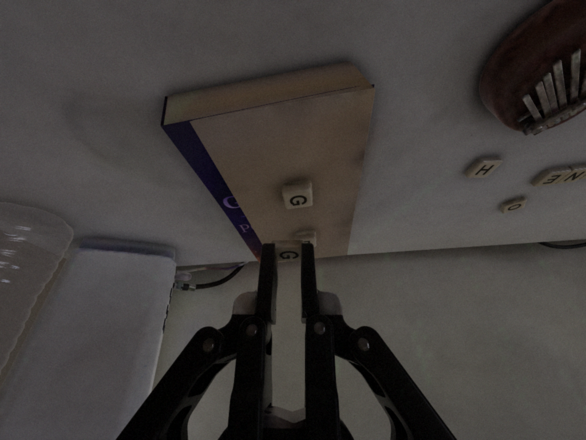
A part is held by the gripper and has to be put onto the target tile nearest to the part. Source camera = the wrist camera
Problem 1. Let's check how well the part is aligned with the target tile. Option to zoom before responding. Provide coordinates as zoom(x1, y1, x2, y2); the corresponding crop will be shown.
zoom(230, 150, 340, 260)
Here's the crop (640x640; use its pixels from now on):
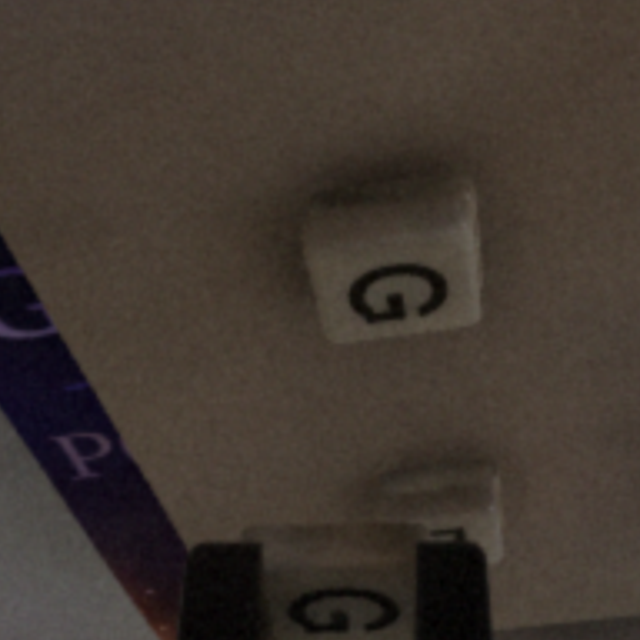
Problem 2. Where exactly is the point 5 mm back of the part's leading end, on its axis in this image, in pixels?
(339, 610)
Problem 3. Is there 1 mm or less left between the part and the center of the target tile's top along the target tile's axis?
No
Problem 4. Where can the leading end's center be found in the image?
(339, 567)
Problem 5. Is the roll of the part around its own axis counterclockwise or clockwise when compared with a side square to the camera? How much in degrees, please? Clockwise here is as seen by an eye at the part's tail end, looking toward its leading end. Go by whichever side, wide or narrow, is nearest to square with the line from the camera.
Counterclockwise, 4°
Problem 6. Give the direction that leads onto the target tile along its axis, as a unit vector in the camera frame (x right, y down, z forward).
[-0.07, -0.84, 0.54]
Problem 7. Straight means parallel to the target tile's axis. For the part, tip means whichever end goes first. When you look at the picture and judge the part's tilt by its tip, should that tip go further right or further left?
The tip should go further left.
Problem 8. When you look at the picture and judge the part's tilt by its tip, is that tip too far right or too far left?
The tip is too far right.
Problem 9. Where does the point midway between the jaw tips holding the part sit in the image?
(337, 585)
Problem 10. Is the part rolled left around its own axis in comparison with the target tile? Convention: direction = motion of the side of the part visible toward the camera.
No
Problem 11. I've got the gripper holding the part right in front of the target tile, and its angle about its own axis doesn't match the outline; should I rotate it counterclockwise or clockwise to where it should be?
Rotate it 6° counterclockwise.
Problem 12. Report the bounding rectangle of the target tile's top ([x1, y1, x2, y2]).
[300, 225, 483, 348]
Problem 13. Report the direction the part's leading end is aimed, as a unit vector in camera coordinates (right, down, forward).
[0.00, -0.82, 0.57]
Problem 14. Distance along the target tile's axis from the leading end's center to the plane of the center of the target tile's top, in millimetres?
32.8 mm
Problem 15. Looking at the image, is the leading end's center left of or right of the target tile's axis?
Left
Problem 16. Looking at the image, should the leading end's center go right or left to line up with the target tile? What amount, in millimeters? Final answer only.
Right, 8.8 mm
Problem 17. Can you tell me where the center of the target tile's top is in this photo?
(396, 291)
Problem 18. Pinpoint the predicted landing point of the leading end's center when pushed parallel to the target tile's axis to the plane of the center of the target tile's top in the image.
(324, 320)
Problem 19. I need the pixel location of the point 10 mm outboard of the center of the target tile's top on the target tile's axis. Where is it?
(403, 360)
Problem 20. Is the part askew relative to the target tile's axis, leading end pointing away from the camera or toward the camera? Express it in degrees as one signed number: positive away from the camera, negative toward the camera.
2
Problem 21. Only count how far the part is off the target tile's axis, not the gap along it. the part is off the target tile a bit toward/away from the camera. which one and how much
away, 4.6 mm
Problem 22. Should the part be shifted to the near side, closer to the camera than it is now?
Yes
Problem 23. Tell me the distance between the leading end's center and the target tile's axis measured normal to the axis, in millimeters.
9.9 mm
